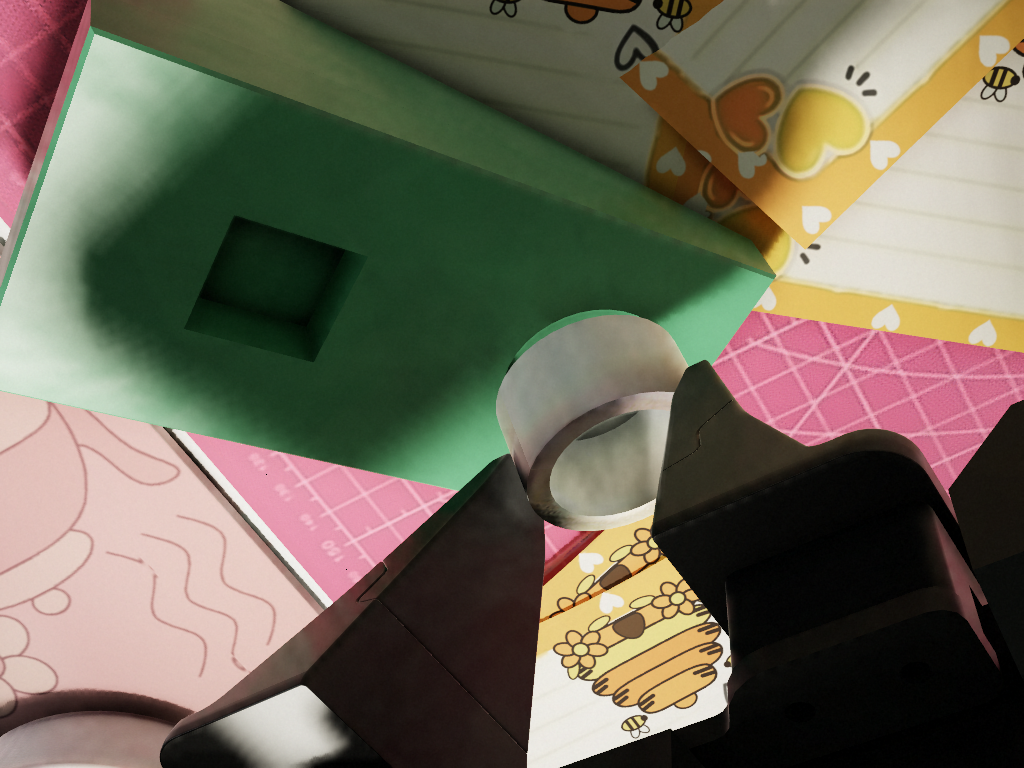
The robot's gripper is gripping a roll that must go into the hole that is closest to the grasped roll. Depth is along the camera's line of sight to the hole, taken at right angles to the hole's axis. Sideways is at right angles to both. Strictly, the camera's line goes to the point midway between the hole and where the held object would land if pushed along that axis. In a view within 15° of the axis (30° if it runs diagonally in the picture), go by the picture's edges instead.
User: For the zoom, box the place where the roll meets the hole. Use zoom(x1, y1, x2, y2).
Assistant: zoom(370, 100, 830, 560)
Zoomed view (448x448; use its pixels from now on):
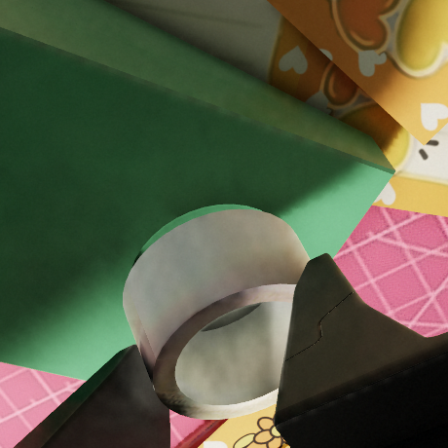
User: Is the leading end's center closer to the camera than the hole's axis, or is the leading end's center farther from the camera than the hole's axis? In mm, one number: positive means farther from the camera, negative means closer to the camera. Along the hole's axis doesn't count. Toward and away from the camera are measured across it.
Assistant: -19.3
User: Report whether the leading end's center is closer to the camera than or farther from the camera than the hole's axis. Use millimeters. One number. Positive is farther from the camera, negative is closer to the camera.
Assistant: -19.3
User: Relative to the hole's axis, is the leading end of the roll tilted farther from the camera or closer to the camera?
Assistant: closer
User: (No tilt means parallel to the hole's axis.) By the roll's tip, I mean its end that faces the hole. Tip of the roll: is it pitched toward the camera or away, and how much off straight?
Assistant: Toward, 7°
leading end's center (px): (213, 280)
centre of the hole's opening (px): (210, 273)
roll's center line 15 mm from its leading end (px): (240, 339)
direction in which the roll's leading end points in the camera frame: [-0.28, -0.69, 0.66]
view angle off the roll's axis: 50°
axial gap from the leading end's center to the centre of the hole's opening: 22.6 mm
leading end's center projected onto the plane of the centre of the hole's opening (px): (180, 208)
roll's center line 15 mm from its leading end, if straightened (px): (237, 334)
